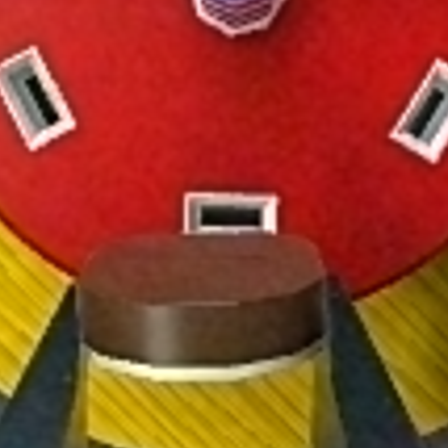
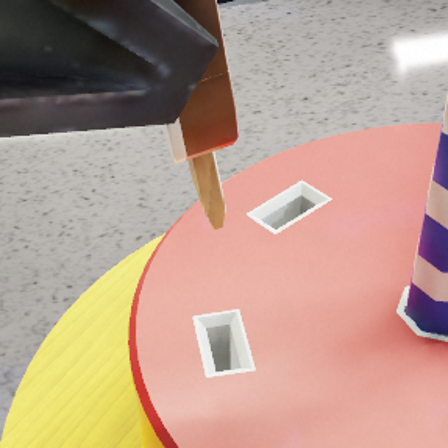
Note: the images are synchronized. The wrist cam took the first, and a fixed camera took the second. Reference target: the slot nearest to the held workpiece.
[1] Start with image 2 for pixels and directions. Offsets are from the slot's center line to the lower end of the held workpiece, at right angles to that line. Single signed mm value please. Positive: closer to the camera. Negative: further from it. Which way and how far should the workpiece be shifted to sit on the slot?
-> 2.0
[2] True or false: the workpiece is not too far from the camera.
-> False
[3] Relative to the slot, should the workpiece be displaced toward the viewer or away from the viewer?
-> Toward the viewer
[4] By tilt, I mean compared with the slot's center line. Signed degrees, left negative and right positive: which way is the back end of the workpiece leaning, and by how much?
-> -8°
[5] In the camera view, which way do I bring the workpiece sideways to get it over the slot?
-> To the right
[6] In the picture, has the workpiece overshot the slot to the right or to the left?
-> It has overshot to the left.
